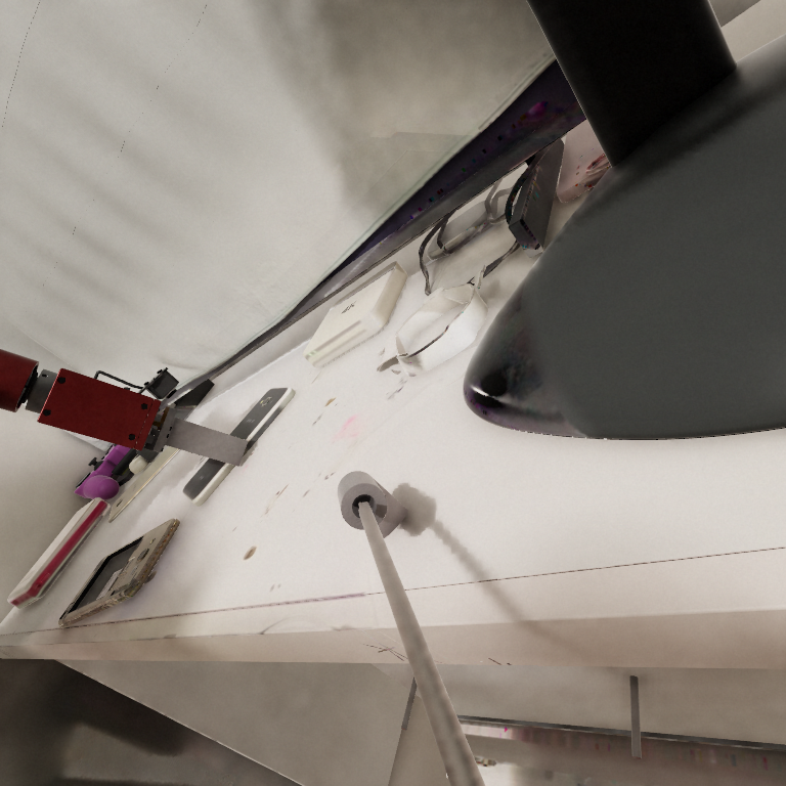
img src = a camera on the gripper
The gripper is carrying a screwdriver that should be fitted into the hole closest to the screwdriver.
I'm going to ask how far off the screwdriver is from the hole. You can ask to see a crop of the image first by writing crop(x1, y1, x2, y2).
crop(310, 450, 420, 560)
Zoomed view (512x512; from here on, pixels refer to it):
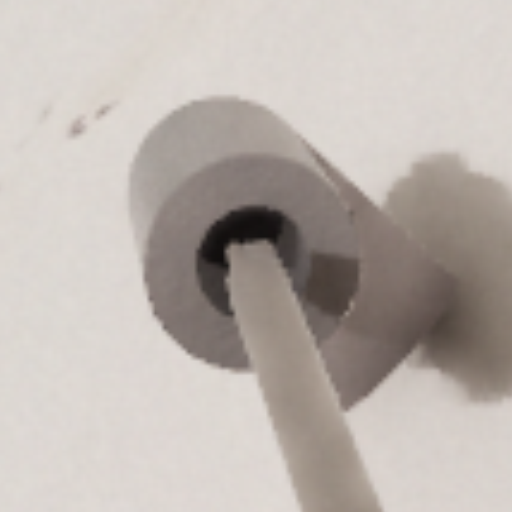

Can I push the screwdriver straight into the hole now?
No. Tilt the screwdriver's back end 2° left and 9° up in the image, pivoting on its leading end. Move the screwdriver 2.1 mm down in the image. Then slide it straight in.

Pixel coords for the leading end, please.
[242, 246]

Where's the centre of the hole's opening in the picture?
[253, 263]

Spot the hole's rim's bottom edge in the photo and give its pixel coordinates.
[253, 321]

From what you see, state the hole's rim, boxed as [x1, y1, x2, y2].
[196, 206, 310, 321]

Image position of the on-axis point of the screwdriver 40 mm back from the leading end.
[320, 455]

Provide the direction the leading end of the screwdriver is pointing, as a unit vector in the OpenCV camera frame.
[-0.19, -0.13, 0.97]

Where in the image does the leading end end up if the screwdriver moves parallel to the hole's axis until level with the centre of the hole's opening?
[239, 239]

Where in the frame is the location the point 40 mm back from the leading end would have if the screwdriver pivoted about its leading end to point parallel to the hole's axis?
[295, 367]
